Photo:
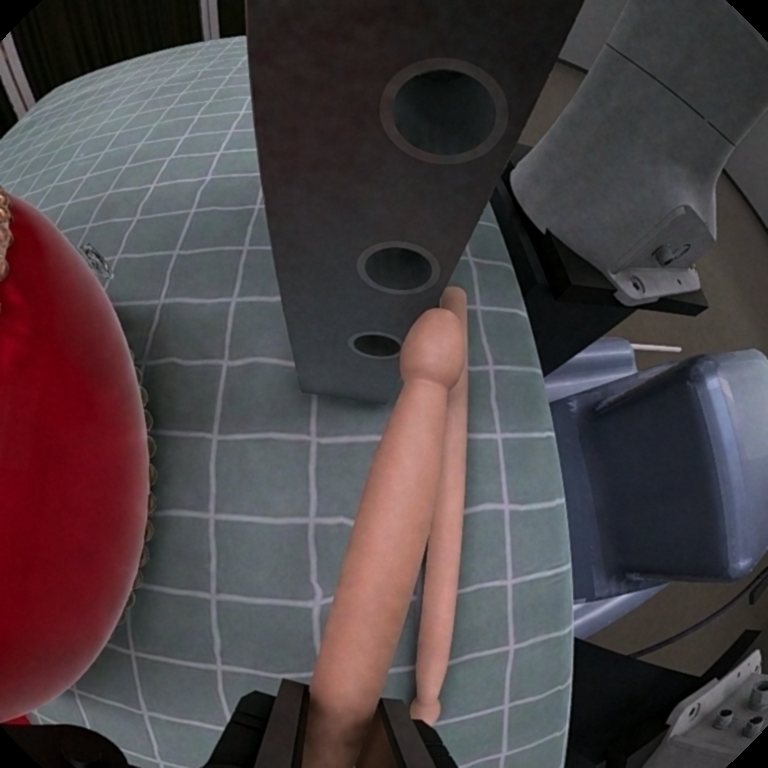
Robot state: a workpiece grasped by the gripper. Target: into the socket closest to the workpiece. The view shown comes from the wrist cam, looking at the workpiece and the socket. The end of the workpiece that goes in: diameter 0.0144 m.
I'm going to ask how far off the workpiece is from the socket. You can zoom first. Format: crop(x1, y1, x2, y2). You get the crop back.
crop(280, 190, 670, 580)
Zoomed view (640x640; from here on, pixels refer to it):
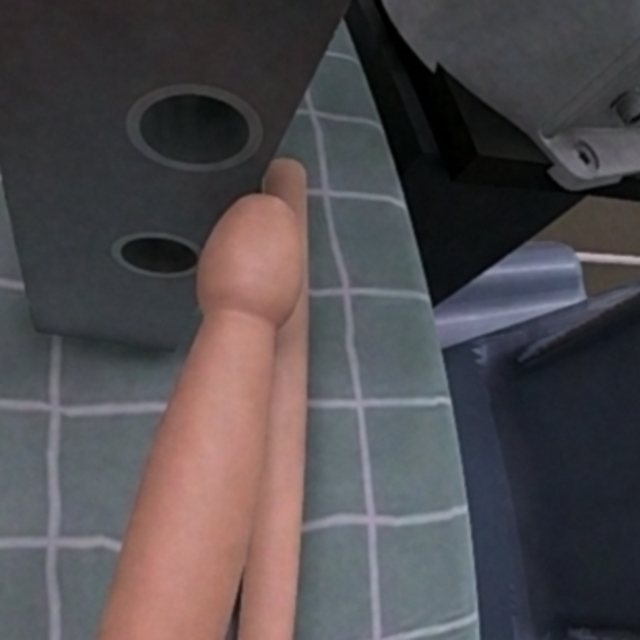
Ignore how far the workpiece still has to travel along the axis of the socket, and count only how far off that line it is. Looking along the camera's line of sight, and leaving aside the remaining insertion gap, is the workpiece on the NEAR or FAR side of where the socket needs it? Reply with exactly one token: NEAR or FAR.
FAR
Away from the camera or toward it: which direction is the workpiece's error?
Away from the camera.
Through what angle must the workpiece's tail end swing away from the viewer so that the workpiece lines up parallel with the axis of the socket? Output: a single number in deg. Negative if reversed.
-4
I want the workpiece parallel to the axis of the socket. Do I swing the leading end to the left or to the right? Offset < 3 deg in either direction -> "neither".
left
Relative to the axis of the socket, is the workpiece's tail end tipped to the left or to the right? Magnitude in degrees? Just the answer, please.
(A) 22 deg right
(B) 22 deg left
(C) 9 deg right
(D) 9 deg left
D
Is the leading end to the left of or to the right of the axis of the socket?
right
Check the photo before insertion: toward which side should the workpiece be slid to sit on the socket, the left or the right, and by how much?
The left, 10.8 mm
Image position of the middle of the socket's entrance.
(194, 131)
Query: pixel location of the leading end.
(266, 201)
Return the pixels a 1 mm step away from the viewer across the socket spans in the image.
4.4
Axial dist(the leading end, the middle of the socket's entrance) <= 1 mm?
no
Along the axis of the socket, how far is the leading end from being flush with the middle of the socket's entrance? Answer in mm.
7.9 mm
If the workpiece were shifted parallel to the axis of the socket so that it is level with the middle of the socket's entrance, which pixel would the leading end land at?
(267, 157)
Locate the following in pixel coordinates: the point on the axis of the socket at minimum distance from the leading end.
(189, 175)
